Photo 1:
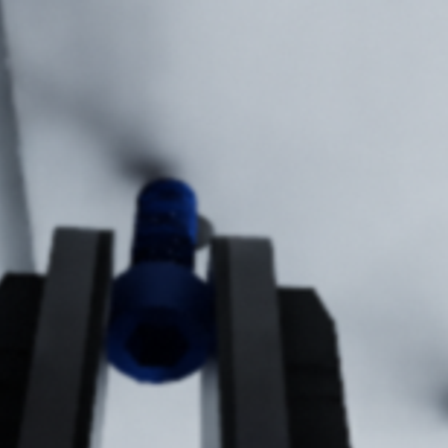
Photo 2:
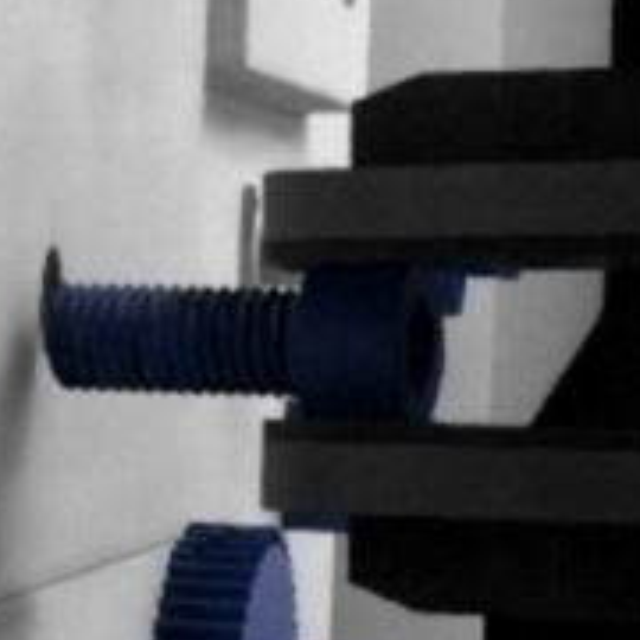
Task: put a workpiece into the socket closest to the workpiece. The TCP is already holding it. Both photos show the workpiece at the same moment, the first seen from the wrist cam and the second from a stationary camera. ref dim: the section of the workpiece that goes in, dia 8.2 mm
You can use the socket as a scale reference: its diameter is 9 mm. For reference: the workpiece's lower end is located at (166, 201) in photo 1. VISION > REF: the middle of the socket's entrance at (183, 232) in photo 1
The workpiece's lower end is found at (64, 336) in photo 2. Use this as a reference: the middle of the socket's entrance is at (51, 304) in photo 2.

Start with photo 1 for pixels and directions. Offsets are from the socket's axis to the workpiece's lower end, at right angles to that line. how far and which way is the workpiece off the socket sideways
2.6 mm left
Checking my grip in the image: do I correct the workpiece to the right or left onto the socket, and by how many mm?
Right, 2.6 mm
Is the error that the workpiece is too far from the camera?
No
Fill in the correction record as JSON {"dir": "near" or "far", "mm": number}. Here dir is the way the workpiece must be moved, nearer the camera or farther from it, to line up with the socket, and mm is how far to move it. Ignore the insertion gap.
{"dir": "far", "mm": 9.6}
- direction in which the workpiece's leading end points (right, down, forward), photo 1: [0.01, -0.61, 0.79]
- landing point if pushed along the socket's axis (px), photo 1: (168, 186)
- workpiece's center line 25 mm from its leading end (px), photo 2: (382, 345)
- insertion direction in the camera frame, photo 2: [-0.96, -0.04, 0.29]
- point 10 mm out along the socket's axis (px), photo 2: (178, 309)
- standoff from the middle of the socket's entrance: 0.29 cm
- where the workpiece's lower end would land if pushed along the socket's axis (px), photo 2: (27, 334)
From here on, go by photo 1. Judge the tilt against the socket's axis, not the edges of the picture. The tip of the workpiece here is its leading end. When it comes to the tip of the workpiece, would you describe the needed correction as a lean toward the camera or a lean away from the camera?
Toward
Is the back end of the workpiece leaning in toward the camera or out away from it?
toward
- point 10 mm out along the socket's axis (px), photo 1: (179, 286)
